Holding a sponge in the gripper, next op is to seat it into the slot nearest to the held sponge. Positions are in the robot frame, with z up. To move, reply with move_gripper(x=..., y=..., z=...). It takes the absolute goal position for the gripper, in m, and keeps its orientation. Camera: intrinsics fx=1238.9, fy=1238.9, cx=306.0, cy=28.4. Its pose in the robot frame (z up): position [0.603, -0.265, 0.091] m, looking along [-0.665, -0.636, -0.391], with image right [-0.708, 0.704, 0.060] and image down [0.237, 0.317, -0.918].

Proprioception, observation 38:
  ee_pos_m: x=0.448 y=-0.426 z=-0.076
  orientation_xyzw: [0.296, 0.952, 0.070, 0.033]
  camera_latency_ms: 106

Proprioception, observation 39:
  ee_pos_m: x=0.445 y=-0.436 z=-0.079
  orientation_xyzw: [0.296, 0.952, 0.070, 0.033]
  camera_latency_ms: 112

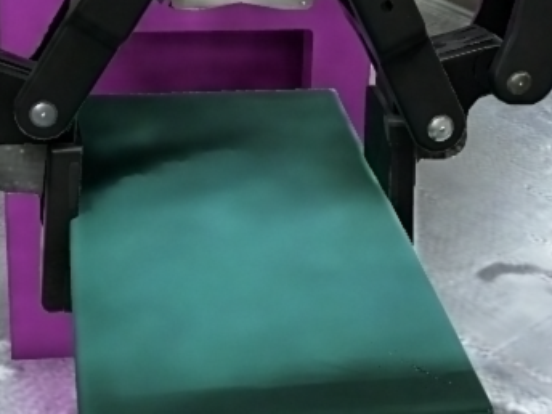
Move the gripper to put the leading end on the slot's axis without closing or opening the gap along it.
move_gripper(x=0.446, y=-0.437, z=-0.074)
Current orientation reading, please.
[0.296, 0.952, 0.070, 0.033]
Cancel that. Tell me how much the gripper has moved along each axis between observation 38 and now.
x=-0.003 y=-0.010 z=-0.003
